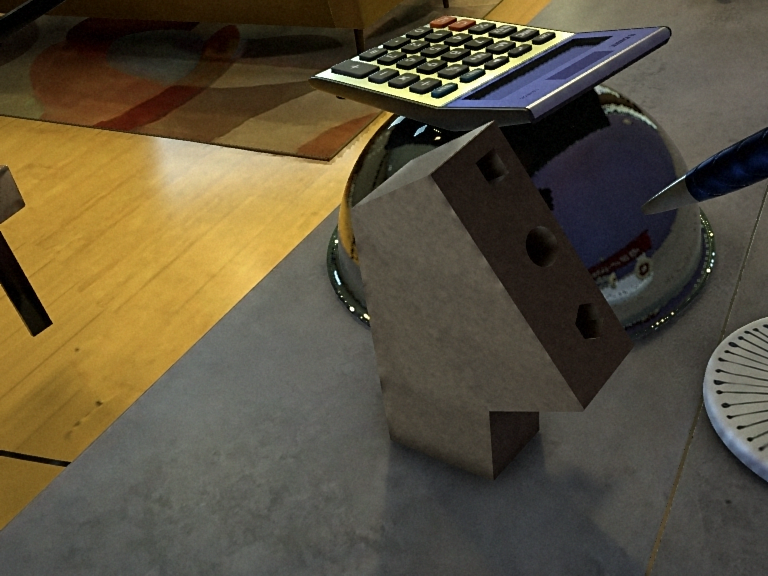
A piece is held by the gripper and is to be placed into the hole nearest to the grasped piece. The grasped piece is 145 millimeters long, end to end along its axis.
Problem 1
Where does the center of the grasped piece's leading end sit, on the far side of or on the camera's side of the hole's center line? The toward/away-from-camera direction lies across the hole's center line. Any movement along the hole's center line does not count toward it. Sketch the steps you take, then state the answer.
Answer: Leading end at (644, 210), hole at (542, 246)
Gap along the axis ≈ 33.1 mm
Pushed straight in, it lands at (554, 234)
Its miss has a component of 15.1 px away from the camera
Scale that way ≈ 2.46 px/mm
Offset = 15.1 / 2.46 = 6.1 mm
So: far side
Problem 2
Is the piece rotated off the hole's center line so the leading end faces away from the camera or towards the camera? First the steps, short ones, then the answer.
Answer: If it were straight, the piece would be seen about 52° from end-on
It's seen about 57° from end-on
Its rear end leans 57 - 52 = 5° away from the camera, so its leading end points towards the camera
So: towards
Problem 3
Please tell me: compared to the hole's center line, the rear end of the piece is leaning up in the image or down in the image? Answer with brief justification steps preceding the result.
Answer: Leading end at (644, 210)
30 mm back along its center line: (749, 161)
If it were straight, that would be at (750, 181)
The difference has a component of 20.3 px up in the image
At about 4.37 px/mm, that's 20.3 / 4.37 = 4.6 mm
Its rear end leans asin(4.6 / 30) = 9° that way, so its leading end points down in the image
So: up
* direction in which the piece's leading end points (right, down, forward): [-0.54, 0.30, 0.79]
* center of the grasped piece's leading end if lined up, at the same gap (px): (632, 224)
